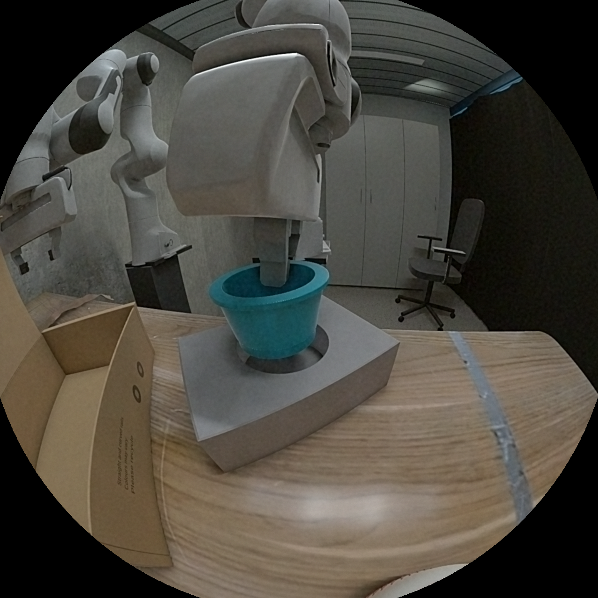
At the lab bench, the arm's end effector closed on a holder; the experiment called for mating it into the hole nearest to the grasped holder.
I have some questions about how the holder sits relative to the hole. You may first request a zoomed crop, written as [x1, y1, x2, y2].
[190, 210, 380, 400]
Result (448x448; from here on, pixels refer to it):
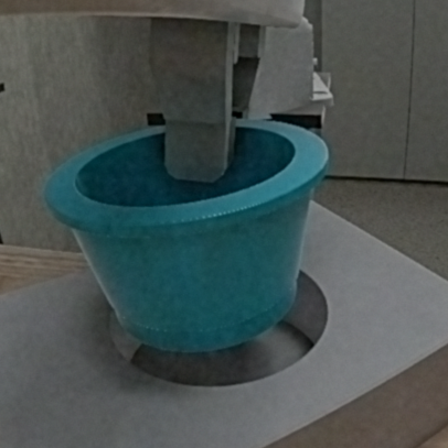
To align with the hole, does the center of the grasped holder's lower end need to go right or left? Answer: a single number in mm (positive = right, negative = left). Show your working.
Bottom at (205, 292), hole at (217, 308)
Gap along the axis ≈ 3.2 mm
Pushed straight in, it lands at (206, 300)
Its miss has a component of 11.1 px left
Scale that way ≈ 3.34 px/mm
Offset = 11.1 / 3.34 = 3.3 mm
So: 3.3
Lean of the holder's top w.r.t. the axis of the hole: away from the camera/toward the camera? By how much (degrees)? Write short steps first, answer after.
If it were straight, the holder would be seen about 55° from end-on
It's seen about 56° from end-on
Its top leans 56 - 55 = 1° away from the camera, so its bottom points toward the camera
So: away, 1°
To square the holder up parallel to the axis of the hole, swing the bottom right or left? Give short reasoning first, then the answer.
Bottom at (205, 292)
30 mm back along its center line: (190, 201)
If it were straight, that would be at (196, 202)
The difference has a component of 6.1 px left
At about 3.67 px/mm, that's 6.1 / 3.67 = 1.7 mm
Its top leans asin(1.7 / 30) = 3° that way, so its bottom points right
So: left
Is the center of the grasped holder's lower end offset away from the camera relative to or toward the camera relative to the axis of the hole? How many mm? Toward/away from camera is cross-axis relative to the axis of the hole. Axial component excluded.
away, 4.2 mm
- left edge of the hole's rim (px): (110, 317)
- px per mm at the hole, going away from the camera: 2.0
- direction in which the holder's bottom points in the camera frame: [0.09, 0.90, 0.43]
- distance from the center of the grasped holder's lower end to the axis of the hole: 5.4 mm
